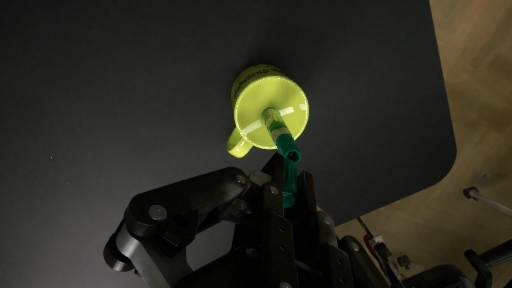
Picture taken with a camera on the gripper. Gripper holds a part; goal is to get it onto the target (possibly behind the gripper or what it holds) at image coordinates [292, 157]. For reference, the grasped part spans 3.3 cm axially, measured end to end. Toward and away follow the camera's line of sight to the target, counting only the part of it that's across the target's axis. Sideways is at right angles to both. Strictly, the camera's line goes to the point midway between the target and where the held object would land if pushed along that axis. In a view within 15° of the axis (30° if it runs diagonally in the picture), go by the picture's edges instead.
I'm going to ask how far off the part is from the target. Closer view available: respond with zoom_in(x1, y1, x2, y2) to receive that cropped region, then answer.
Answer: zoom_in(240, 120, 340, 220)
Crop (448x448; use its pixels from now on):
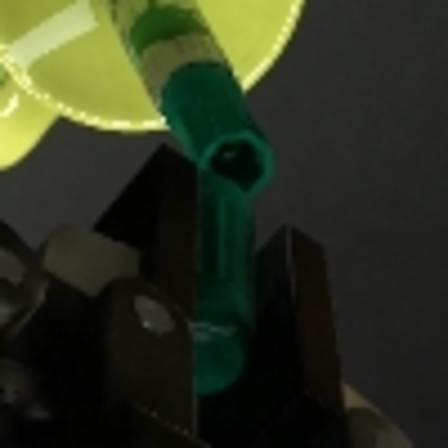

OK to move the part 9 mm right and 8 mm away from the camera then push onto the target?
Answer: No. Tilt the part's rear end 12° right, pivoting on its leading end. Then make that move, and slide it straight on.
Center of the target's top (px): (236, 166)
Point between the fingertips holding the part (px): (204, 246)
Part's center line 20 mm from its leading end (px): (196, 298)
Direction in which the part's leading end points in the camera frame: [0.08, -0.46, 0.89]
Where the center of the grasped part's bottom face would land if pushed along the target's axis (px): (166, 150)
